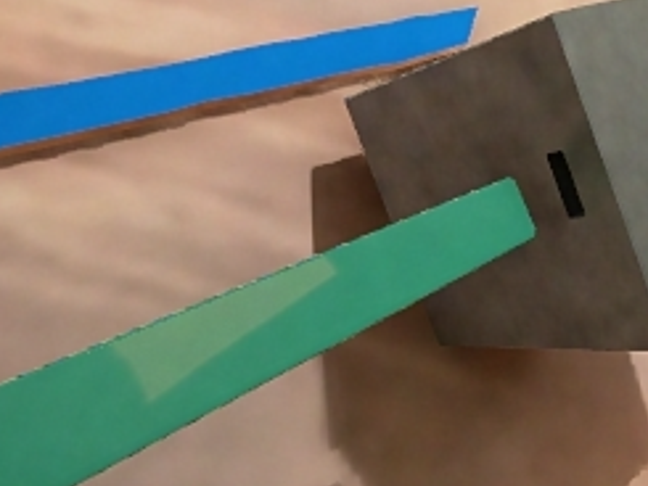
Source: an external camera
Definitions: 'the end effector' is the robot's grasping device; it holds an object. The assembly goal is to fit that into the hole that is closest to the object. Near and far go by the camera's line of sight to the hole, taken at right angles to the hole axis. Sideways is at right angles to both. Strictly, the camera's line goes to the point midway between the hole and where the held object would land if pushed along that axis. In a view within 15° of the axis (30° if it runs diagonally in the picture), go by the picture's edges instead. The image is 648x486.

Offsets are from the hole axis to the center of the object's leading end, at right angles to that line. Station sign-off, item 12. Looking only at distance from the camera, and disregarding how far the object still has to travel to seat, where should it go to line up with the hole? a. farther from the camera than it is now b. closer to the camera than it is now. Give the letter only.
b
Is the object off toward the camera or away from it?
away
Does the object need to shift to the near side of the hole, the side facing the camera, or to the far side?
near
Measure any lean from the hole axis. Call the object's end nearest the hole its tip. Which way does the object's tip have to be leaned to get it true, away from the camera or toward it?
Toward
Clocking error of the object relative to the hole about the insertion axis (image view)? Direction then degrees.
CCW 11 deg
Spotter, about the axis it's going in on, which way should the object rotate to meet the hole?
Clockwise
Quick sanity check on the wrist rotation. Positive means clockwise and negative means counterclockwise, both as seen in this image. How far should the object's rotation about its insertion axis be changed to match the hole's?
11°
